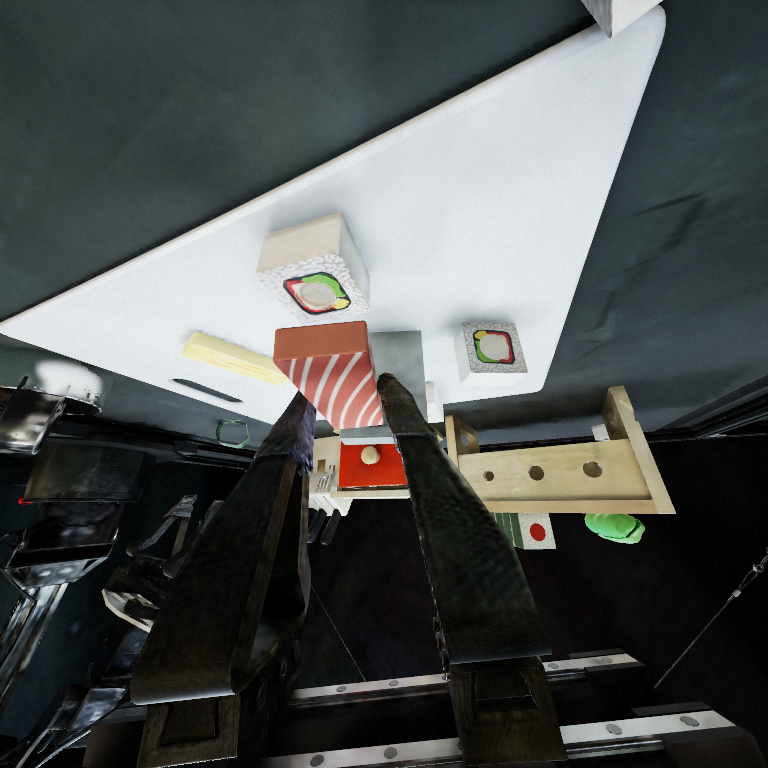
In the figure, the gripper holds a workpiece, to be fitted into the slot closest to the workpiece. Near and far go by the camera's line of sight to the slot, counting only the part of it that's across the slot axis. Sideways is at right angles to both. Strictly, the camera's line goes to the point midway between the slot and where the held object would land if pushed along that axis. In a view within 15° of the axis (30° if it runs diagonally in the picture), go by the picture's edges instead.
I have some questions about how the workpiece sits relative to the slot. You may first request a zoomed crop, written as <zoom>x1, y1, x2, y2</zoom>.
<zoom>280, 300, 460, 480</zoom>
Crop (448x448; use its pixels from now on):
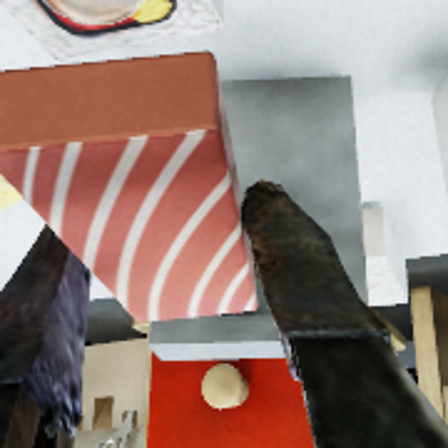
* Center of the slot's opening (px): (241, 290)
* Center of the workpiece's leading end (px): (196, 292)
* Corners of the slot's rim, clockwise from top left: (187, 266), (295, 263), (297, 314), (186, 316)
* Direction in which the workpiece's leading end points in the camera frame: [0.05, 0.39, 0.92]
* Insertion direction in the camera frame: [0.06, 0.39, 0.92]
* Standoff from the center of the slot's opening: 23.9 mm
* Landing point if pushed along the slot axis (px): (210, 320)
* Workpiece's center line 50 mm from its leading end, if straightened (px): (145, 192)

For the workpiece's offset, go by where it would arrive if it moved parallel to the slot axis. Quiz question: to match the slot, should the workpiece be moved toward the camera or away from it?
Away from it

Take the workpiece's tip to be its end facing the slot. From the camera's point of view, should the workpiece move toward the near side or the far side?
Toward the far side.

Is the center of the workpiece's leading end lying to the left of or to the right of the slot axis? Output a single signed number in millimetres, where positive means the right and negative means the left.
-9.6

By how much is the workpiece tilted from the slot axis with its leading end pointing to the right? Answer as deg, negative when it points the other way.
0

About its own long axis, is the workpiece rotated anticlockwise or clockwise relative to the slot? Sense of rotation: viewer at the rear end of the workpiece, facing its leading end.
Anticlockwise

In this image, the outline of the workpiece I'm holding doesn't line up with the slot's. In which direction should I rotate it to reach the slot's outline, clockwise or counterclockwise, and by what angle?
Clockwise, 5°.
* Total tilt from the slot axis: 1°
